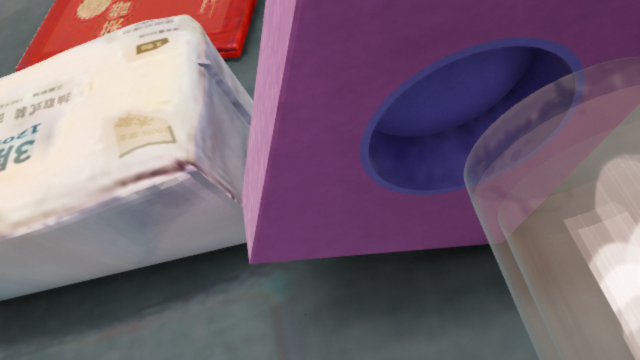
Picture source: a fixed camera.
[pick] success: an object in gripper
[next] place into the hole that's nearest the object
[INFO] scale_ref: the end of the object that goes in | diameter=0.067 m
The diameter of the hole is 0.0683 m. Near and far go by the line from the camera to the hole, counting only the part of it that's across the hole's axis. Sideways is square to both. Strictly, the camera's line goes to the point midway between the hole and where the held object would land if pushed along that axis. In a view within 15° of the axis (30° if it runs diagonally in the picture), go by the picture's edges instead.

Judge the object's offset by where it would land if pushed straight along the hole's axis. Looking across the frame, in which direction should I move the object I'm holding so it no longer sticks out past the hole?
To the left.

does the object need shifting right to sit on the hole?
no
